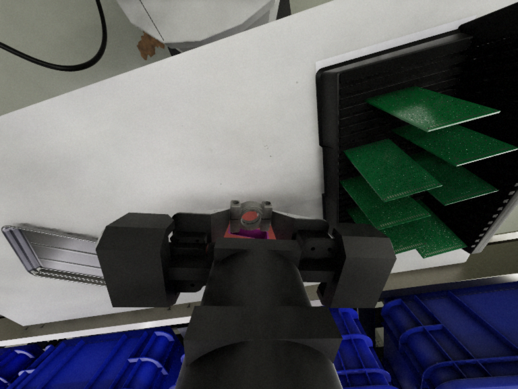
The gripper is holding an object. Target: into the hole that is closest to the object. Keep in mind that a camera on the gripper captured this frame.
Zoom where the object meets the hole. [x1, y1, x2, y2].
[180, 170, 280, 270]
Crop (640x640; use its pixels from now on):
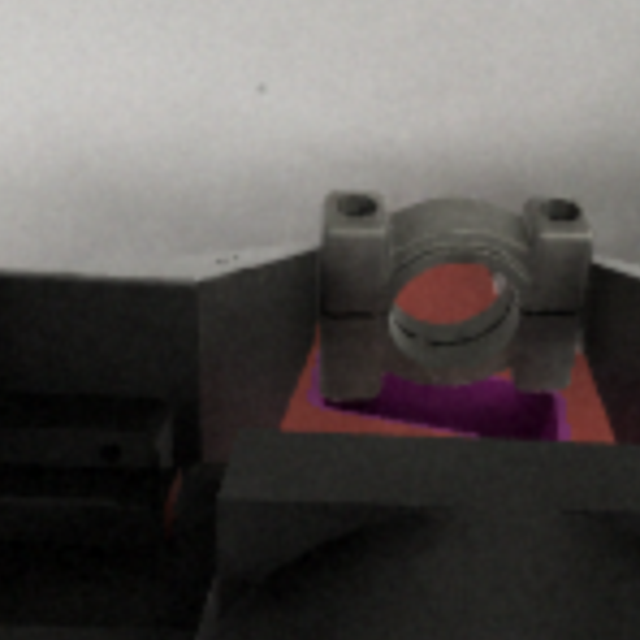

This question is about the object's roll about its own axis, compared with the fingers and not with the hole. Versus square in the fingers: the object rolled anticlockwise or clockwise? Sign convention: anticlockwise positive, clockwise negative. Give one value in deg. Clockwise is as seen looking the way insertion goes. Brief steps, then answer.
Across its leading end, its midline runs from [319, 381] to [561, 375]
Square in the fingers, that would run from [320, 371] to [563, 384]
So it's rolled about 7° anticlockwise
Answer: 7

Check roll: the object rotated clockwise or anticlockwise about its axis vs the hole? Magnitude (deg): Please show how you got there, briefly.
Across its leading end, its midline runs from [319, 381] to [561, 375]
Matched to the hole, that would run from [320, 370] to [563, 385]
So it's rolled about 8° anticlockwise
Answer: anticlockwise, 8 degrees

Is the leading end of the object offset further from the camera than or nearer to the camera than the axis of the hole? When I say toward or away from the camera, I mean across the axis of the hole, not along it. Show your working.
Leading end at [443, 378], hole at [442, 397]
Gap along the axis ≈ 19.9 mm
Pushed straight in, it lands at [420, 450]
Its miss has a component of 56.5 px nearer to the camera
Scale that way ≈ 3.32 px/mm
Offset = 56.5 / 3.32 = 17.0 mm
Answer: nearer
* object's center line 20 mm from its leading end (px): [450, 294]
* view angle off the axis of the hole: 49 degrees
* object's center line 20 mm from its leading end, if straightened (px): [467, 298]
